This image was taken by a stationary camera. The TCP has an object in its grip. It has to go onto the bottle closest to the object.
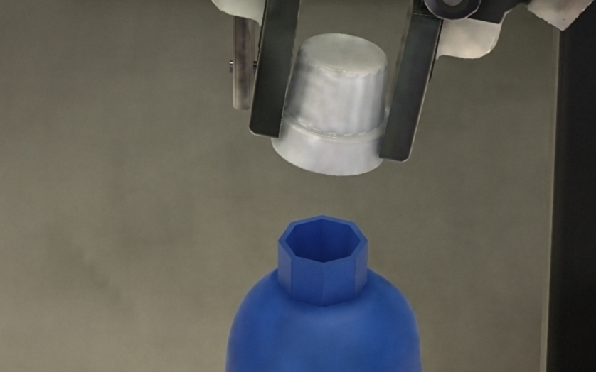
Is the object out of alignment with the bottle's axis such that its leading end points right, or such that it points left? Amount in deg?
left, 9°
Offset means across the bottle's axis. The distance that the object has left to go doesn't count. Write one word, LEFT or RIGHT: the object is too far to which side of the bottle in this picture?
RIGHT
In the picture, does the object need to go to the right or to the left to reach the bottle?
It needs to go to the left.
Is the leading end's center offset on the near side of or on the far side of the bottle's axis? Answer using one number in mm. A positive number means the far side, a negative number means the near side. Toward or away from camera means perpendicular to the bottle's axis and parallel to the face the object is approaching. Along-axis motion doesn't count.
-2
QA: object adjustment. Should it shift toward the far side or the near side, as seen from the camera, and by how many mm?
Far side, 2 mm
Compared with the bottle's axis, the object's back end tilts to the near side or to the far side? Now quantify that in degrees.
far side, 4°
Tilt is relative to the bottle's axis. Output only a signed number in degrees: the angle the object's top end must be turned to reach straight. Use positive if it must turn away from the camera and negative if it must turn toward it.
-4
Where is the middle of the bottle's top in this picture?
(322, 240)
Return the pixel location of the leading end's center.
(327, 148)
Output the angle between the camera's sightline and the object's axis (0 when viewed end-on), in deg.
62°
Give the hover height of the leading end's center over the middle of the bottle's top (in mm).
25 mm
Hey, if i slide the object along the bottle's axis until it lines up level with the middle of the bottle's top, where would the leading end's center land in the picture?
(327, 244)
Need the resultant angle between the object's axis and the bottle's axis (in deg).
10°
